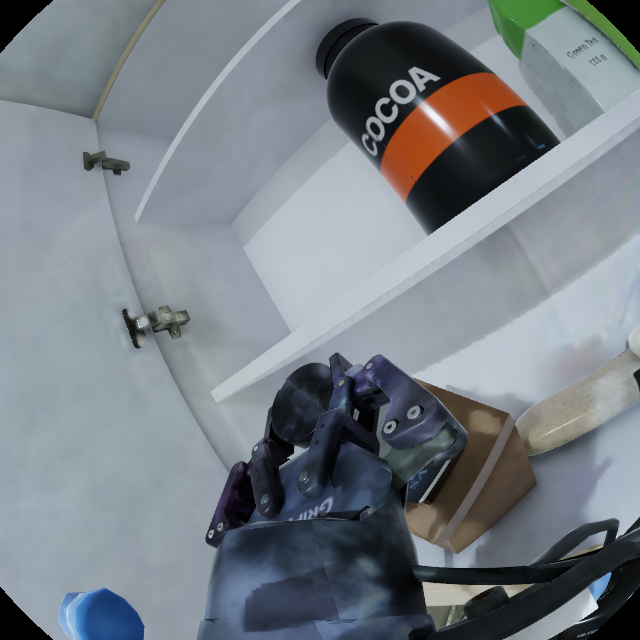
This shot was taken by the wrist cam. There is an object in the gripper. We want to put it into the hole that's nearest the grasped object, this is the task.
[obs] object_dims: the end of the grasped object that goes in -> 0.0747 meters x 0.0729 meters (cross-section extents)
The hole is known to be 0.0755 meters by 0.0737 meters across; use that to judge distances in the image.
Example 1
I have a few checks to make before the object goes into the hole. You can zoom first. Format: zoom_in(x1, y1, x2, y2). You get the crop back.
zoom_in(190, 240, 510, 560)
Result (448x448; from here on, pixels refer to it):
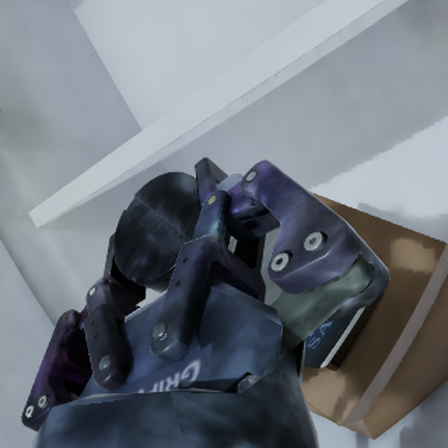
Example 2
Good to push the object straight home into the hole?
Not yet. Tilt the object's rear end 3° toward the bottom of the picture, pivoting on its leading end. Move the object 4.3 mm nearer to the camera. Then slide it straight in.
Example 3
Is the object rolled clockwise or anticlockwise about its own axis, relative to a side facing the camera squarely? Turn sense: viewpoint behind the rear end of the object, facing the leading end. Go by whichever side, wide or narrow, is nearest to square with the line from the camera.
clockwise
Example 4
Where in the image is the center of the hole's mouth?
[323, 307]
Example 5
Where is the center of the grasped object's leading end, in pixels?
[315, 304]
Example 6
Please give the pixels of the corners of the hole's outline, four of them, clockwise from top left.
[310, 246], [388, 283], [335, 373], [264, 324]
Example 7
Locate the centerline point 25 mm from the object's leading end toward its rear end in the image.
[301, 297]
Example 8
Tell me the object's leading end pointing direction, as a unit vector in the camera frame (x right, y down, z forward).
[0.65, 0.56, 0.52]
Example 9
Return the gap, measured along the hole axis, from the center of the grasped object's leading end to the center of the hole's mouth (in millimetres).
5.8 mm
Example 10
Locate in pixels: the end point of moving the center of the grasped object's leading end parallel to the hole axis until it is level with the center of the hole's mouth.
[318, 305]
